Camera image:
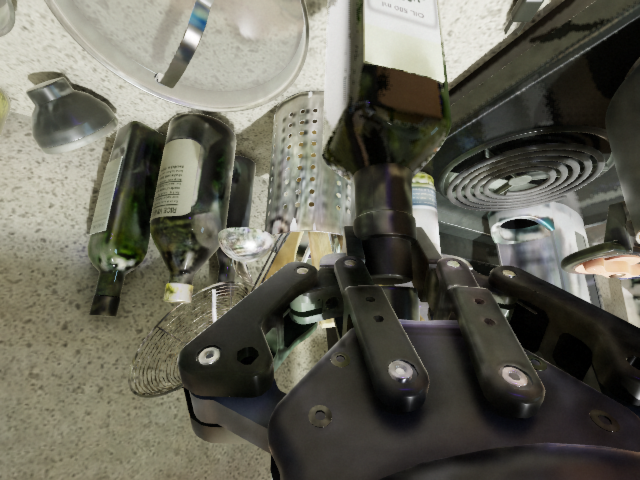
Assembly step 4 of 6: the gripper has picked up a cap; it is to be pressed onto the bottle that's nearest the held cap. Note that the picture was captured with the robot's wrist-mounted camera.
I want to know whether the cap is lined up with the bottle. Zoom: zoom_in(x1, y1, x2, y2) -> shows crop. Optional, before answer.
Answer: zoom_in(330, 240, 430, 340)
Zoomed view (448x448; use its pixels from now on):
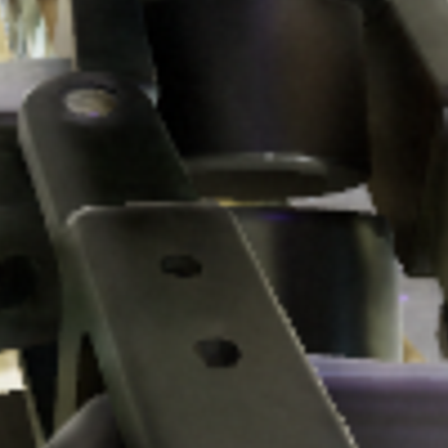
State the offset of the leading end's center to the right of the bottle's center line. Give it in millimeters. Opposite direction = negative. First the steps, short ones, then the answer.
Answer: Leading end at (249, 217), bottle at (249, 182)
Gap along the axis ≈ 3.0 mm
Pushed straight on, it lands at (248, 189)
Its miss has a component of 1.9 px left
Scale that way ≈ 9.64 px/mm
Offset = 1.9 / 9.64 = 0.2 mm
So: -0.2
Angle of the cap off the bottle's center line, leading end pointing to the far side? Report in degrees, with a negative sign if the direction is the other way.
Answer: -4
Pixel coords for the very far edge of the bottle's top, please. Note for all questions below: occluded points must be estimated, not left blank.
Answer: (250, 202)
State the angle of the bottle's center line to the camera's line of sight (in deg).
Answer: 79
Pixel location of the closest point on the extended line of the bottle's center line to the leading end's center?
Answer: (250, 210)
